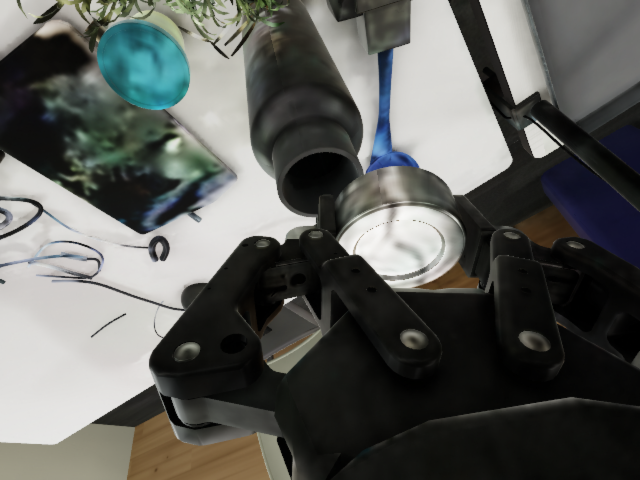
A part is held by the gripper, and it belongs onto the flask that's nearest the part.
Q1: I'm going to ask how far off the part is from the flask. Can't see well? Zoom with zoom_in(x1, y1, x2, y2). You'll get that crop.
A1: zoom_in(220, 0, 520, 300)
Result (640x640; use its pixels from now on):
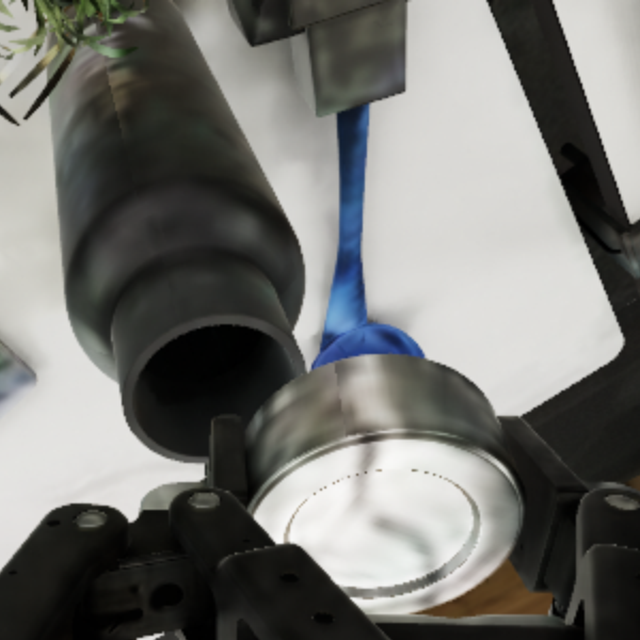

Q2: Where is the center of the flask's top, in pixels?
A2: [215, 396]

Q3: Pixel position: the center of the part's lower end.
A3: [365, 459]

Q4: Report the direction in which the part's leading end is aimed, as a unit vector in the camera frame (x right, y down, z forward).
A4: [0.01, -0.73, 0.69]

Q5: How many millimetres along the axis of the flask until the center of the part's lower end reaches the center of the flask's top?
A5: 37 mm

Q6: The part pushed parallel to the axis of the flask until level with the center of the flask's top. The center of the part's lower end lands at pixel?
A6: [319, 360]

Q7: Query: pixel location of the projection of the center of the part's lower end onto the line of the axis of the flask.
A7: [246, 499]

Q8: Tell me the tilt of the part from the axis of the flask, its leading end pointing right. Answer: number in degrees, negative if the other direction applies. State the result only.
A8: +10

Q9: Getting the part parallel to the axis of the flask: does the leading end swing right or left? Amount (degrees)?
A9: 10° left

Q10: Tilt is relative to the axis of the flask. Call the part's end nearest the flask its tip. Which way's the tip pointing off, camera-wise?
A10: Away from the camera.
